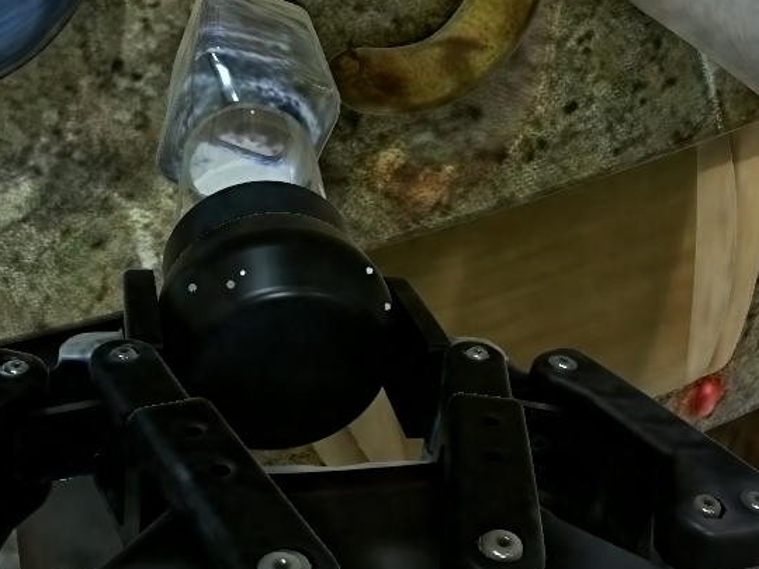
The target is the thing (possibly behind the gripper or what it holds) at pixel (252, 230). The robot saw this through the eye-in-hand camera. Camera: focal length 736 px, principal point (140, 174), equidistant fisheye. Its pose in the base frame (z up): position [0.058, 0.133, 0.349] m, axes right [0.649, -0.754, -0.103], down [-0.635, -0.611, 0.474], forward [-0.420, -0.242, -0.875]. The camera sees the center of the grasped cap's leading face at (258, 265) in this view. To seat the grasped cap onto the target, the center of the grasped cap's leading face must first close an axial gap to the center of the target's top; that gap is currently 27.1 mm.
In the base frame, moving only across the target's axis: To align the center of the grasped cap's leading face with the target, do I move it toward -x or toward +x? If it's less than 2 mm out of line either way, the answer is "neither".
-x

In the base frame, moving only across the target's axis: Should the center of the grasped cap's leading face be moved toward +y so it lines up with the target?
no

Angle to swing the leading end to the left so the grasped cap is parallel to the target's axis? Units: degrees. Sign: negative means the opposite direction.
-5

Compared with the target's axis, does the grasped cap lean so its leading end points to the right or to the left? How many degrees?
left, 5°

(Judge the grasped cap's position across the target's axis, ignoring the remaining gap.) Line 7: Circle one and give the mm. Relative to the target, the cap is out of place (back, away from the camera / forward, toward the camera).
Forward, toward the camera, 7 mm

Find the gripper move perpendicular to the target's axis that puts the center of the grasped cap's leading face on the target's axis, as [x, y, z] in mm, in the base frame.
[-5.6, -4.4, 0.0]

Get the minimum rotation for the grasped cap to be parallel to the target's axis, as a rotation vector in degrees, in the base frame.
[-3, -5, 0]

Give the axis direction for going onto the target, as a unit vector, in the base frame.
[0.00, 0.00, -1.00]
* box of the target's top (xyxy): [178, 164, 326, 290]
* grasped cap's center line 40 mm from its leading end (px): (282, 375)
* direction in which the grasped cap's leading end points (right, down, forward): [0.01, -0.45, 0.89]
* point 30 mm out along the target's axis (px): (255, 295)
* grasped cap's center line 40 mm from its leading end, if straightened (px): (264, 379)
